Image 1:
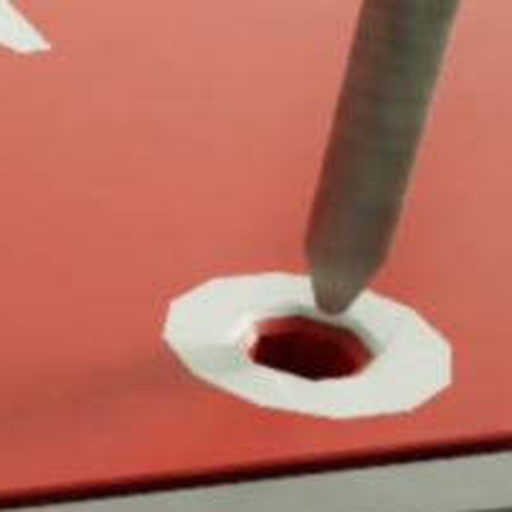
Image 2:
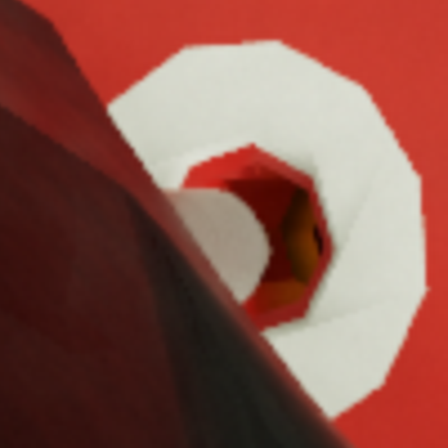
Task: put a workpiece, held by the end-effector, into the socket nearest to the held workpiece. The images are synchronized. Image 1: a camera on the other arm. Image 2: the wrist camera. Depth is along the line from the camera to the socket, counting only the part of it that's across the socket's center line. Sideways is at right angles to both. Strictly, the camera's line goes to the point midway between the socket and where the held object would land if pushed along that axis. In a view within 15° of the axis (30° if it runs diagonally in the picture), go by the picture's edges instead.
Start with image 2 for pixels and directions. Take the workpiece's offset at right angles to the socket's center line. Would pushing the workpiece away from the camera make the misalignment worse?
No

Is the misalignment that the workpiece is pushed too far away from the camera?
No

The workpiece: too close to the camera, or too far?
Too close
